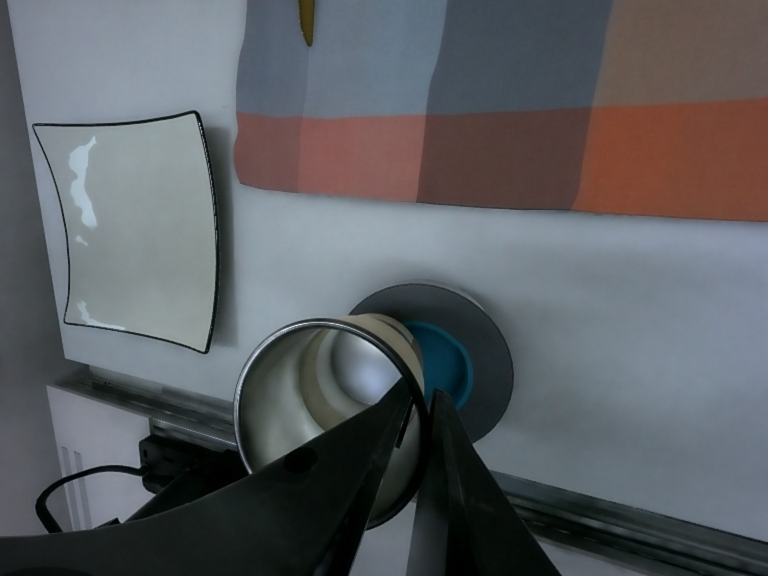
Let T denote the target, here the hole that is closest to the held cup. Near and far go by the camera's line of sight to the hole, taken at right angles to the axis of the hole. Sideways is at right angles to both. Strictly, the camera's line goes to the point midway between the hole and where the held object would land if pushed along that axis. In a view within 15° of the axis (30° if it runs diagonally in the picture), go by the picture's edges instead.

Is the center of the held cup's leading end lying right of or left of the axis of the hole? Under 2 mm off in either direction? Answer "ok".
Left
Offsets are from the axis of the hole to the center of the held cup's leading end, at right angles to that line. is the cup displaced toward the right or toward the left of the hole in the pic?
toward the left
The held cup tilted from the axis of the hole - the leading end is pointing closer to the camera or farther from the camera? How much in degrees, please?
Farther, 8°
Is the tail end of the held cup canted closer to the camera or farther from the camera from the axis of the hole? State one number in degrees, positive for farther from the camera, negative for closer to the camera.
-8
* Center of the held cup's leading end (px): (374,359)
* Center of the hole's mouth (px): (415,372)
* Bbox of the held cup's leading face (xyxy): [332, 314, 419, 405]
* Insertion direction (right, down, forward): [0.24, -0.13, 0.96]
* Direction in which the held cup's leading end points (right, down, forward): [0.20, 0.01, 0.98]
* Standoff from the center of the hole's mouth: 5.3 mm
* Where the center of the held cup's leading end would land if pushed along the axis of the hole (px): (376,356)
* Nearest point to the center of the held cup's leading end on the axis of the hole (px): (414,375)
